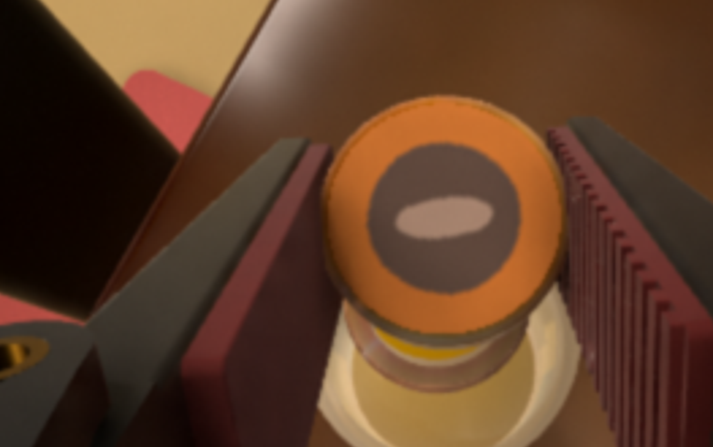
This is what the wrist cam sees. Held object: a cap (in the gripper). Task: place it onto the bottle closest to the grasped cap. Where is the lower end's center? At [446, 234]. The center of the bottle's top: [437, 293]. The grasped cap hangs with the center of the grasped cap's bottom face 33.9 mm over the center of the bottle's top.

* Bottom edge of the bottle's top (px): [436, 387]
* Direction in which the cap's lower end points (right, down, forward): [0.00, 0.09, 1.00]

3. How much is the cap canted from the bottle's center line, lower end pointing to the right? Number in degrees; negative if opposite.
1

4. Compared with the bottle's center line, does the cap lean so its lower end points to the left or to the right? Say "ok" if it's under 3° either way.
ok
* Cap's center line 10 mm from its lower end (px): [444, 222]

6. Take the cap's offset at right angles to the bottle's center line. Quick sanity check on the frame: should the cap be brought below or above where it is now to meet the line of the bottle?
Below

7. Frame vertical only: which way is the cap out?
Toward the top

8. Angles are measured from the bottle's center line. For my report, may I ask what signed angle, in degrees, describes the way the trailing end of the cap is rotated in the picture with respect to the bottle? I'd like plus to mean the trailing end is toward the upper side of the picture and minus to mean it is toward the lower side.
-5°
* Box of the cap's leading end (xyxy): [331, 122, 561, 350]
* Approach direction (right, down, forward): [-0.01, 0.18, 0.98]
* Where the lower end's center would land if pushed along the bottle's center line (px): [446, 281]
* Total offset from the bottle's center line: 2.9 mm
